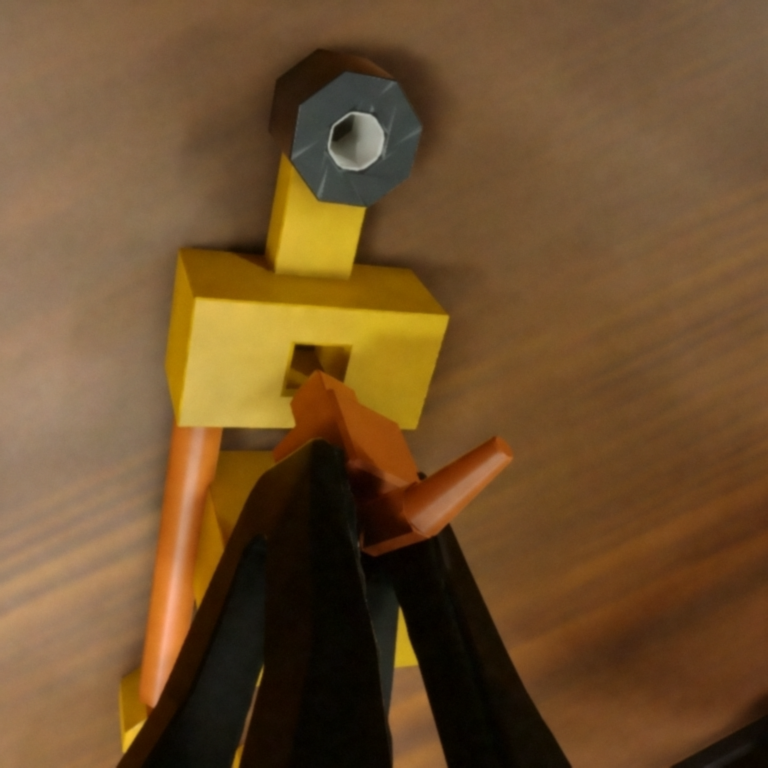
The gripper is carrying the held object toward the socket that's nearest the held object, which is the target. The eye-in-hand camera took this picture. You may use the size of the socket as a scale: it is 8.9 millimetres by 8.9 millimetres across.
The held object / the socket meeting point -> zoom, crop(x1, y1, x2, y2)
crop(220, 300, 450, 530)
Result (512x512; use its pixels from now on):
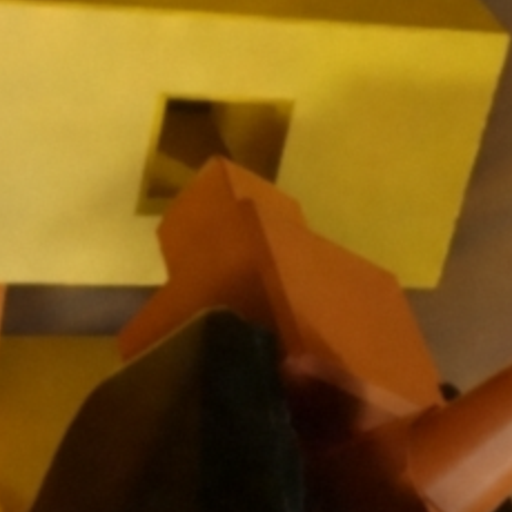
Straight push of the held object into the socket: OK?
No. Swing the held object's back end 5° to the right and 3° toward the viewer, pivoting on its leading end. Turn it 26° anticlockwise, as seen from its back end. Shift the held object 0.9 mm to the right and 1.5 mm toward the viewer. Then push it straight in.
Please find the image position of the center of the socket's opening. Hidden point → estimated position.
(214, 157)
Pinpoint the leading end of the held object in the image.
(219, 193)
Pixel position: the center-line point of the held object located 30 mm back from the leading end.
(313, 477)
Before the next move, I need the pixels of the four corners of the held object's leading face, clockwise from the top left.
(213, 143), (281, 180), (226, 241), (157, 206)
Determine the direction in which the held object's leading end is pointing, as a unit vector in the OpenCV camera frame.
[-0.26, -0.60, 0.76]
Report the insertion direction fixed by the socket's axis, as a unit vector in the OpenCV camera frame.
[-0.31, -0.52, 0.79]
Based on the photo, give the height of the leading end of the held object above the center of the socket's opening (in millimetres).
2.4 mm
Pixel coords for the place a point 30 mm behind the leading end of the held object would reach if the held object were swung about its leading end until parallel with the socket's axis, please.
(340, 444)
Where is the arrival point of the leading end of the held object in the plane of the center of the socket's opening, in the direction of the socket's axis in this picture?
(211, 176)
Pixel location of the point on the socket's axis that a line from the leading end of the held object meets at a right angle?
(222, 174)
